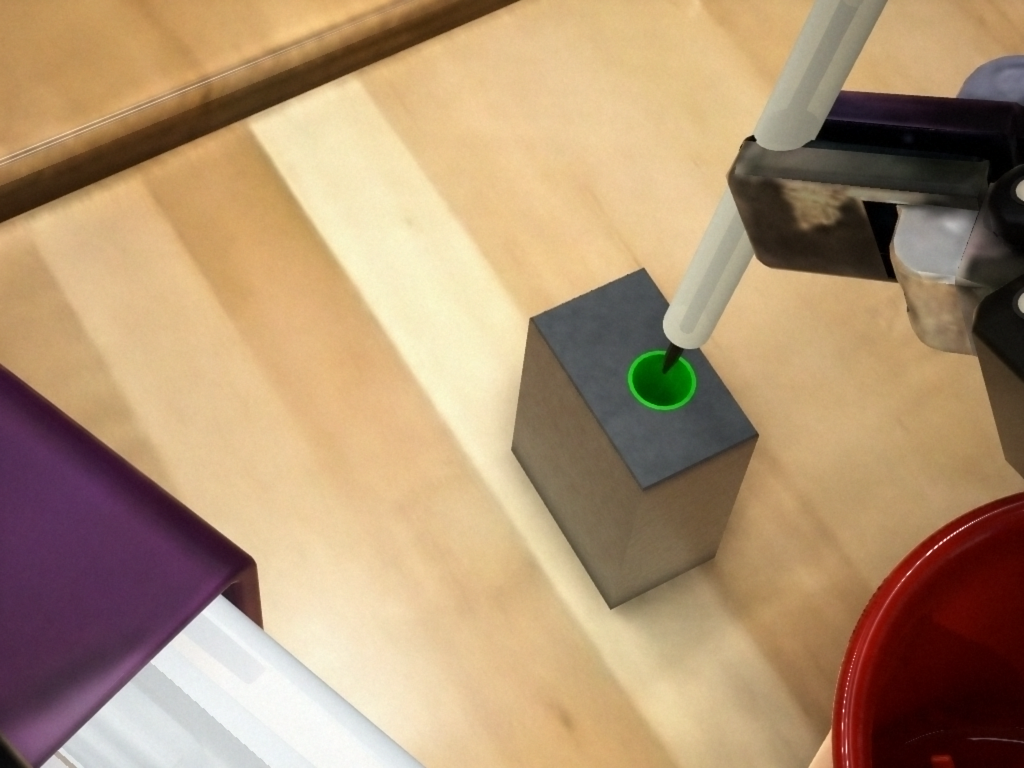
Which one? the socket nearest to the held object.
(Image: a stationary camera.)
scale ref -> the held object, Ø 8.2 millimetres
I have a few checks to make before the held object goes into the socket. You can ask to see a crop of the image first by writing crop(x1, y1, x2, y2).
crop(570, 260, 740, 430)
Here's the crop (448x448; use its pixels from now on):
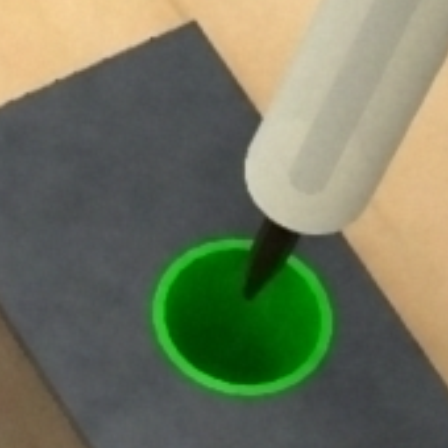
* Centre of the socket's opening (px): (242, 316)
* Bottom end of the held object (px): (248, 295)
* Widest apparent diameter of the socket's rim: 159 px
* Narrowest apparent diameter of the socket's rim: 135 px
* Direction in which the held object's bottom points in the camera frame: [-0.16, 0.45, 0.88]
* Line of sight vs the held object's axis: 31°
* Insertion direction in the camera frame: [-0.07, 0.50, 0.87]
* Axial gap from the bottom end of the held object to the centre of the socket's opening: 0.23 cm
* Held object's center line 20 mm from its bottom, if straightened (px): (291, 132)
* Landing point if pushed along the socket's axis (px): (244, 312)

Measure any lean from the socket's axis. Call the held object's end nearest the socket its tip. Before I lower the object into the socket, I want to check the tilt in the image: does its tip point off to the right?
No

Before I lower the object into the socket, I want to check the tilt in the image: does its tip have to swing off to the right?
Yes

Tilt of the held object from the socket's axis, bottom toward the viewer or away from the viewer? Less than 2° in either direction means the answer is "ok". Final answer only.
ok

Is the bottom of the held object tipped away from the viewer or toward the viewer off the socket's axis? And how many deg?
1° away
